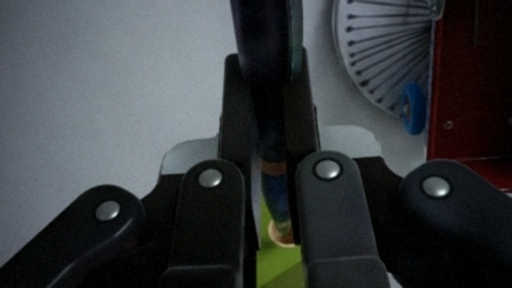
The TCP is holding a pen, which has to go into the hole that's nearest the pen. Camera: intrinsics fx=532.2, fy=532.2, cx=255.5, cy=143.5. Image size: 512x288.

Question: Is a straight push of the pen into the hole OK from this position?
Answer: Not yet. Move the pen 2 mm right and 6 mm farther from the camera. Then guide it straight in.
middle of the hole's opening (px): [288, 228]
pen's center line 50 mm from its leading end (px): [275, 149]
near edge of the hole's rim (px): [290, 244]
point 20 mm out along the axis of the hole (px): [285, 200]
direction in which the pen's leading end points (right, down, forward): [0.09, 0.60, 0.79]
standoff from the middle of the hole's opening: 8 mm
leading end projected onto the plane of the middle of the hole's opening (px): [285, 243]
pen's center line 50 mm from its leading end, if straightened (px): [274, 147]
